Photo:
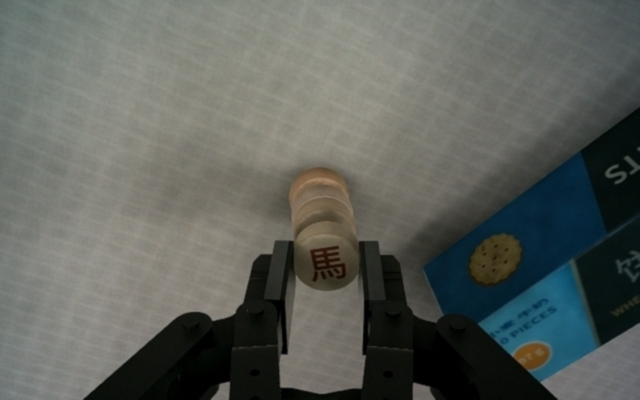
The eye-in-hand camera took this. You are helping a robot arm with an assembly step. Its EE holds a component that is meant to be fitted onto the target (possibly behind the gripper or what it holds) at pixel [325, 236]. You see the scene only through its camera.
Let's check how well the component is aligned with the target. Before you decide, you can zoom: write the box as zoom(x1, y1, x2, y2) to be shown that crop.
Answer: zoom(260, 150, 400, 290)
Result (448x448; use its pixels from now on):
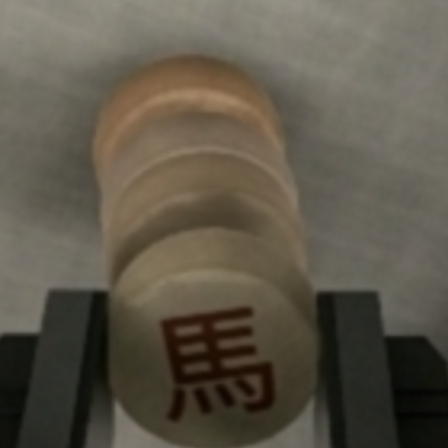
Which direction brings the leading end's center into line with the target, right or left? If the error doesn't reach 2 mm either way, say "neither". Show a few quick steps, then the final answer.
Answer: Leading end at [214, 315], target at [208, 278]
Gap along the axis ≈ 11.0 mm
Pushed straight on, it lands at [206, 262]
Its miss has a component of 0.2 px left
Scale that way ≈ 8.25 px/mm
Offset = 0.2 / 8.25 = 0.0 mm
So: neither
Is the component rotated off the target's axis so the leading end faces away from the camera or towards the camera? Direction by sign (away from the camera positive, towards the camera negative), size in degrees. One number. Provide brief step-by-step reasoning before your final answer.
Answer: Leading end at [214, 315]
10 mm back along its center line: [213, 363]
If it were straight, that would be at [222, 367]
The difference has a component of 5.1 px towards the camera
At about 7.15 px/mm, that's 5.1 / 7.15 = 0.7 mm
Its rear end leans asin(0.7 / 10) = 4° that way, so its leading end points away from the camera
So: 4
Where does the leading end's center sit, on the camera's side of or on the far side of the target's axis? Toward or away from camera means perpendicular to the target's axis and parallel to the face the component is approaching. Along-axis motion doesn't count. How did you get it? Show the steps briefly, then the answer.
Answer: Leading end at [214, 315], target at [208, 278]
Gap along the axis ≈ 11.0 mm
Pushed straight on, it lands at [206, 262]
Its miss has a component of 16.0 px towards the camera
Scale that way ≈ 6.79 px/mm
Offset = 16.0 / 6.79 = 2.4 mm
So: camera's side
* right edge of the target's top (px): [308, 263]
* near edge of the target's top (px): [196, 193]
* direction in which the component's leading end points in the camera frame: [0.02, -0.47, 0.88]
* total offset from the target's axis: 2.4 mm
